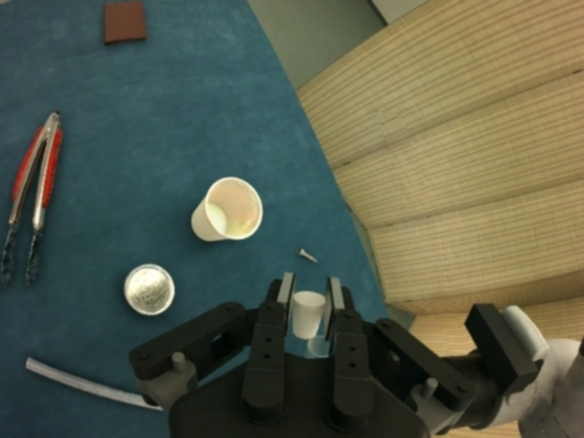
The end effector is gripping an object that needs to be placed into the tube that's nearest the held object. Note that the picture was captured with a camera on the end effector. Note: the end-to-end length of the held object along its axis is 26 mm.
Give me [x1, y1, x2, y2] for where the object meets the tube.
[230, 270, 350, 390]
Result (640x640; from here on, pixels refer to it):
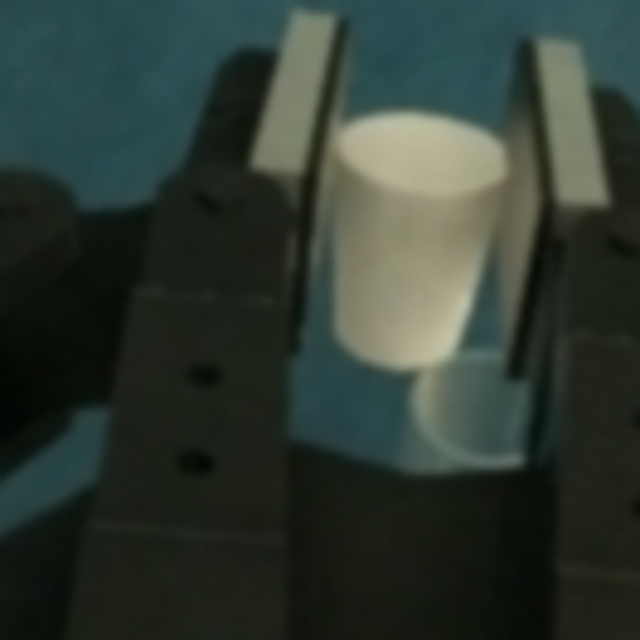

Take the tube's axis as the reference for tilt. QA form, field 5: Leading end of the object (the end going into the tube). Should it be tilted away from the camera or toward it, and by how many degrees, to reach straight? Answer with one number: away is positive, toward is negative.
12°

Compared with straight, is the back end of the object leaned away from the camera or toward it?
Away from the camera

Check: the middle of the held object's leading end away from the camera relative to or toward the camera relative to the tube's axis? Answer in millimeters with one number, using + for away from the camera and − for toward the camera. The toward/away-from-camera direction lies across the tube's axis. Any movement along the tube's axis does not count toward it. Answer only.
-7

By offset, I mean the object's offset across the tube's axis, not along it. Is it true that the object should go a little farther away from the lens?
Yes

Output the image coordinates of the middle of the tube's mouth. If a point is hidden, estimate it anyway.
(489, 403)

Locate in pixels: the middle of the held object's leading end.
(395, 337)

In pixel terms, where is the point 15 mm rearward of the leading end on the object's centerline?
(411, 232)

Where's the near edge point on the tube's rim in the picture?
(481, 454)

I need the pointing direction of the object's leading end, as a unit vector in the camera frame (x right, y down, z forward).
[-0.11, 0.98, 0.17]

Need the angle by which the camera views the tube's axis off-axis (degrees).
43

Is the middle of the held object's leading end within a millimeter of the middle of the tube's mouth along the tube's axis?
No

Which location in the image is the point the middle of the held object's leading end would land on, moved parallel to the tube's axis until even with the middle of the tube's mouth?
(381, 426)

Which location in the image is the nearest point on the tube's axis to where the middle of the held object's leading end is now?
(508, 314)
